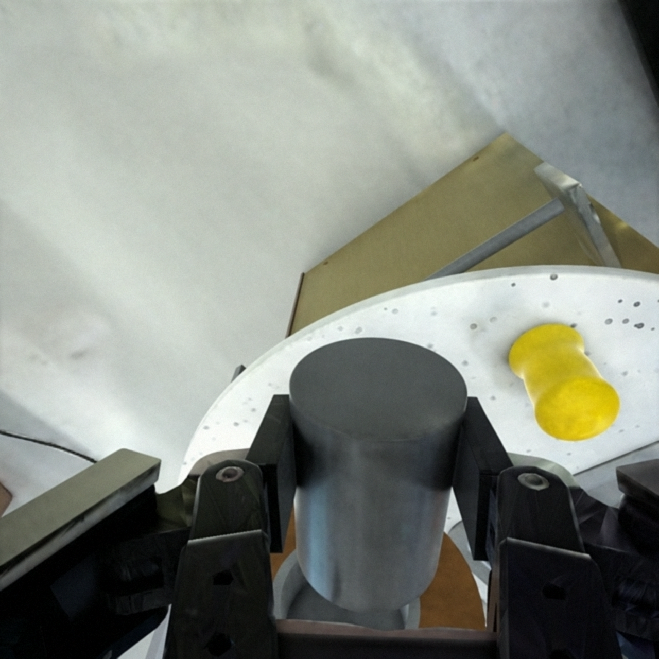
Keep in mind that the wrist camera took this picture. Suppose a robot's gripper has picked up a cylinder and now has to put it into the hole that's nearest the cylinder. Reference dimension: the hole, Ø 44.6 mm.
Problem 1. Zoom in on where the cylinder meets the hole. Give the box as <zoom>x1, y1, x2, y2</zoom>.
<zoom>180, 259, 580, 659</zoom>
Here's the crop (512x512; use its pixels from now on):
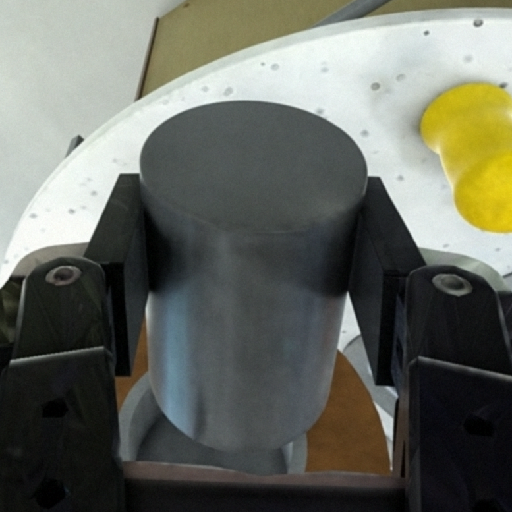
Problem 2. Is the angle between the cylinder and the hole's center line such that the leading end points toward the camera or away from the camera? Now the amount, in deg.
toward, 5°
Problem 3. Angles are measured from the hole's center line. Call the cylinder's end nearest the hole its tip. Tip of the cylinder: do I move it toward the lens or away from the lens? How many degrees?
Away from the lens, 5°
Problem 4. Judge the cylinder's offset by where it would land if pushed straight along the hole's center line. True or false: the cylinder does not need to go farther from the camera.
False
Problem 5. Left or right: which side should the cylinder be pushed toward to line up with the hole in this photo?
left
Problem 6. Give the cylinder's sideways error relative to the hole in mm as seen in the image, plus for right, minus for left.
+7.2 mm
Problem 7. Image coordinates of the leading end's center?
(238, 365)
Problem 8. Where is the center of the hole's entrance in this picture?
(209, 434)
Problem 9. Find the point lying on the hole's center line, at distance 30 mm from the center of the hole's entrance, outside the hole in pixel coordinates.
(209, 370)
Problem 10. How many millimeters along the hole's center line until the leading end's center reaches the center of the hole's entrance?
33.6 mm
